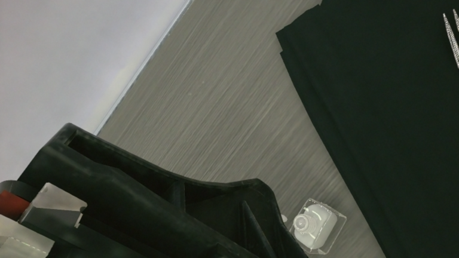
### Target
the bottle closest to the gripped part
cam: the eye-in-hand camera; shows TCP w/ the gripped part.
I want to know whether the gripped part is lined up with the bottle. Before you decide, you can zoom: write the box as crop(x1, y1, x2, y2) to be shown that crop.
crop(250, 158, 350, 258)
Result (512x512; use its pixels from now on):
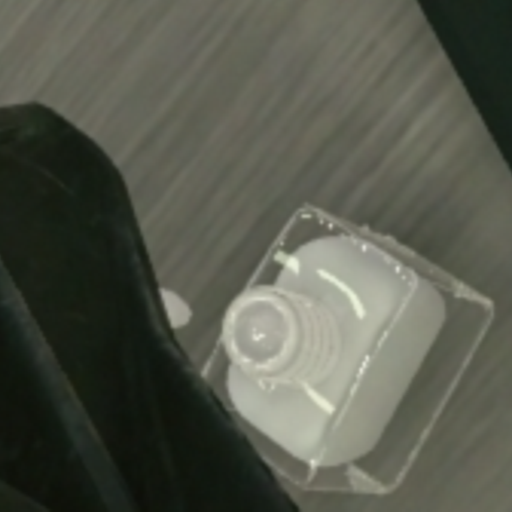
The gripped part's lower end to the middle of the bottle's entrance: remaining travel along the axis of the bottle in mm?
23.7 mm
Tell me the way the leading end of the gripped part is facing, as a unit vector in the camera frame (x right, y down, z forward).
[0.69, 0.33, 0.65]
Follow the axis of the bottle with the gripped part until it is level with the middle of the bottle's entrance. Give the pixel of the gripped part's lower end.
(272, 337)
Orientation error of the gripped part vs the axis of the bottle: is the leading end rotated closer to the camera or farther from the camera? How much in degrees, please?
Unclear from this view: probably between 23 degrees closer and 18 degrees farther. I'd look again from closer, or from another side.
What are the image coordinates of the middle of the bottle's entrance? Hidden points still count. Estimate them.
(258, 331)
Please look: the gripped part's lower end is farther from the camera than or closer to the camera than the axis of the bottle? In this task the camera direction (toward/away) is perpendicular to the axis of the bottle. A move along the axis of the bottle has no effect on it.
Closer
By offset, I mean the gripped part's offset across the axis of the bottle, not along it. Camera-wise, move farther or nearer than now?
Farther
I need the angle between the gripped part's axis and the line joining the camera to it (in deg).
36 degrees
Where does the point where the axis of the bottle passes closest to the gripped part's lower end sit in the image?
(167, 308)
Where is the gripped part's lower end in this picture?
(183, 314)
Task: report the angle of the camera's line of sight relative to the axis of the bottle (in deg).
26 degrees
